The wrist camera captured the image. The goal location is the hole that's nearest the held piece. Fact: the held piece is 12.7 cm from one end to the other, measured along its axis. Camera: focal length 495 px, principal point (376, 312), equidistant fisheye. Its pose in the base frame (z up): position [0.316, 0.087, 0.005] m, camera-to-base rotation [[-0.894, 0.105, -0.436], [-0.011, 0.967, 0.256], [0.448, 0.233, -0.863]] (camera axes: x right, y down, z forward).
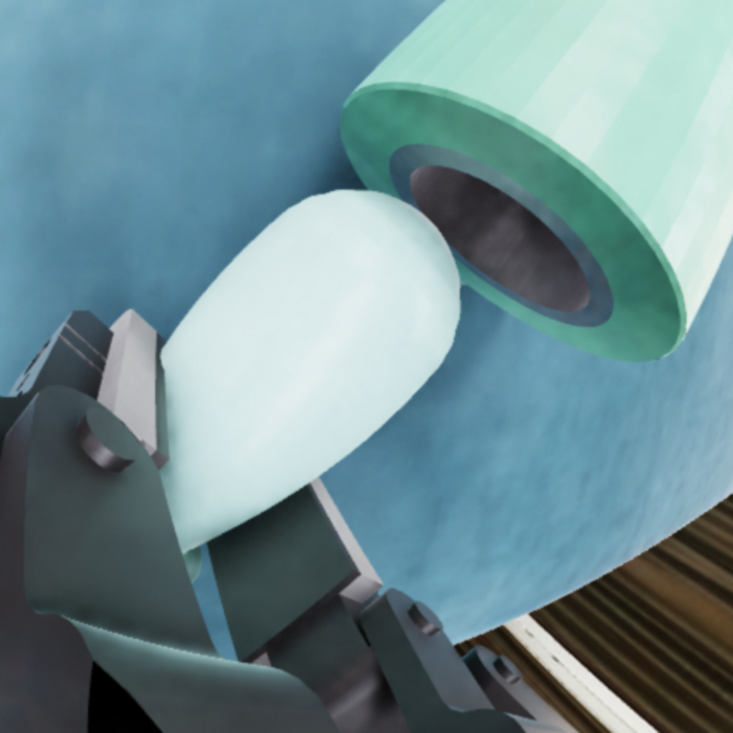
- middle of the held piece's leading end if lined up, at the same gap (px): (481, 266)
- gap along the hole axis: 4 mm
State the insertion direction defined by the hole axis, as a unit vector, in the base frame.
[-0.67, -0.74, 0.00]
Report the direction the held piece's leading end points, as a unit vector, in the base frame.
[-0.75, -0.66, 0.07]
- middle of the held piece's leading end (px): (429, 224)
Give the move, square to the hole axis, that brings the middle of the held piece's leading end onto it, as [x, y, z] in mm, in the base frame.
[-6.6, 6.0, 4.6]
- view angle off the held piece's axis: 73.3 deg
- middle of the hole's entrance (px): (497, 244)
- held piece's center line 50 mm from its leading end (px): (191, 459)
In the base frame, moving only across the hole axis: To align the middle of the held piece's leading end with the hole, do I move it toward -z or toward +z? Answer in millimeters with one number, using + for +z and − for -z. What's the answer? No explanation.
5
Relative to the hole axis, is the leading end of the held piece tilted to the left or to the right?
right
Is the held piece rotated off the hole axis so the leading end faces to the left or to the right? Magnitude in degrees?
right, 7.7 deg
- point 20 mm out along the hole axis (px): (419, 349)
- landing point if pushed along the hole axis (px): (446, 202)
